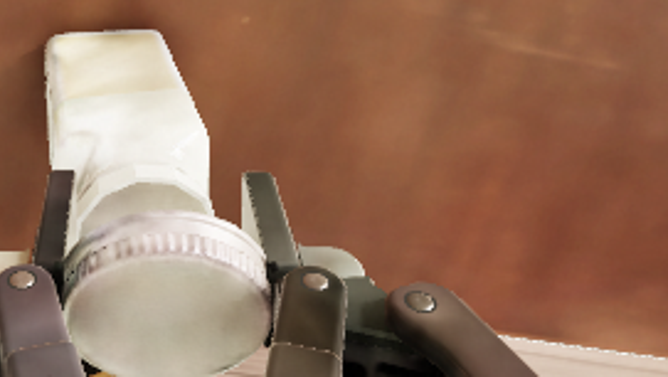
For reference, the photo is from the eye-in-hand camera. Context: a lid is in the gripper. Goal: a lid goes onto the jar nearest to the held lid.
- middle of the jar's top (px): [146, 242]
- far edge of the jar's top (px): [161, 302]
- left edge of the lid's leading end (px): [60, 295]
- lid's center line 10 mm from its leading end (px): [167, 323]
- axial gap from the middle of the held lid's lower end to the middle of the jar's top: 36.5 mm
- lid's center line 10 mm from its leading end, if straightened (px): [172, 313]
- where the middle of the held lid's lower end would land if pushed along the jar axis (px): [140, 192]
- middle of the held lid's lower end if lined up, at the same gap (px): [170, 339]

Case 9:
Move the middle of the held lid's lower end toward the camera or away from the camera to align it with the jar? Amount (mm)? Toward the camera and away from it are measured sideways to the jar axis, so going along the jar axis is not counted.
away, 14.9 mm

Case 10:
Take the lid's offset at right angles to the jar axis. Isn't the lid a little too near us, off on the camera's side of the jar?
Yes

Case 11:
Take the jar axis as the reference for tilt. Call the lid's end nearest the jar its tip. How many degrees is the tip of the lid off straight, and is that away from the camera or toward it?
13.6°, toward the camera

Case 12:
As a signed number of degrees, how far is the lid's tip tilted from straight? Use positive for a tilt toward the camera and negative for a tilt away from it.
+13.6°

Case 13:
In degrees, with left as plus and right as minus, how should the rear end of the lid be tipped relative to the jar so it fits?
-8.7°
